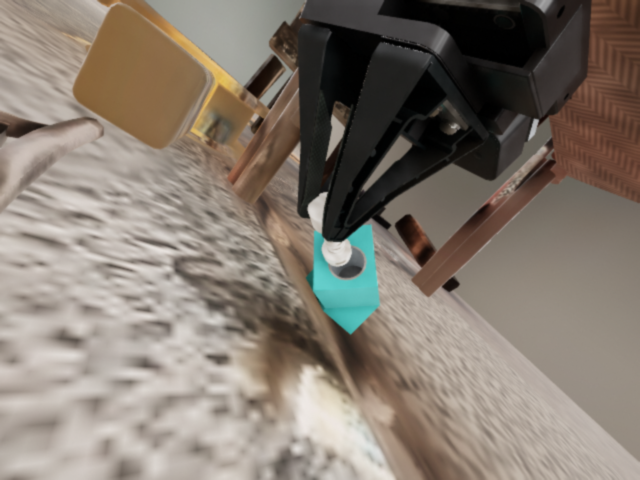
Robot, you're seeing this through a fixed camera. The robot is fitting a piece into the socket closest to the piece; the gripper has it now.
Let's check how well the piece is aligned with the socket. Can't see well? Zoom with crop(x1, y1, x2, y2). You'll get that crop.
crop(300, 200, 400, 300)
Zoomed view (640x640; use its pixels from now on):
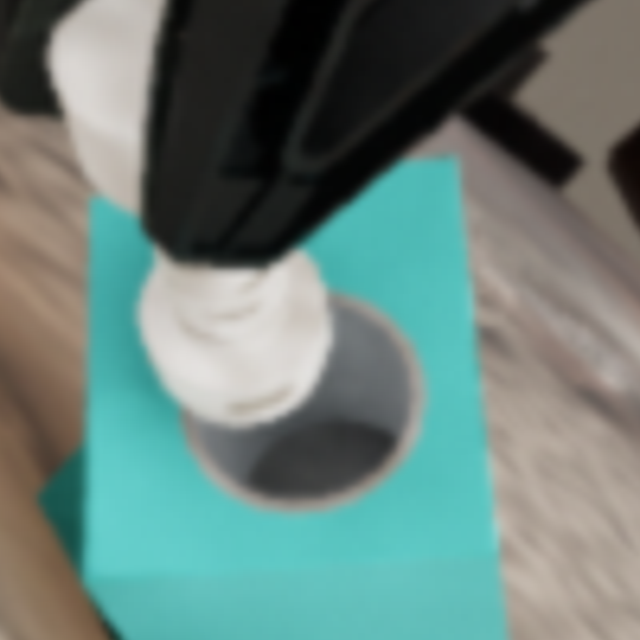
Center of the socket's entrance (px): (301, 397)
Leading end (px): (243, 353)
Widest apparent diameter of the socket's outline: 223 px
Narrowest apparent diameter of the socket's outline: 200 px
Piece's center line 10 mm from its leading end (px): (231, 306)
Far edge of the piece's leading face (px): (221, 287)
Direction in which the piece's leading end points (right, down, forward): [0.17, 0.52, 0.84]
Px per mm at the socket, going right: 9.6
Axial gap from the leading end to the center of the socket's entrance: 4.4 mm
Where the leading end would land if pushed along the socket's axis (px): (250, 372)
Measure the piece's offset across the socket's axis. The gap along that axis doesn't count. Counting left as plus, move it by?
-4.2 mm
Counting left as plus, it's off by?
4.2 mm
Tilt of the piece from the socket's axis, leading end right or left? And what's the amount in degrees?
3° left
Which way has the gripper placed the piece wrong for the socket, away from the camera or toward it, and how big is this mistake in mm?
Away from the camera, 4.7 mm.
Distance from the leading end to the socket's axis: 6.3 mm
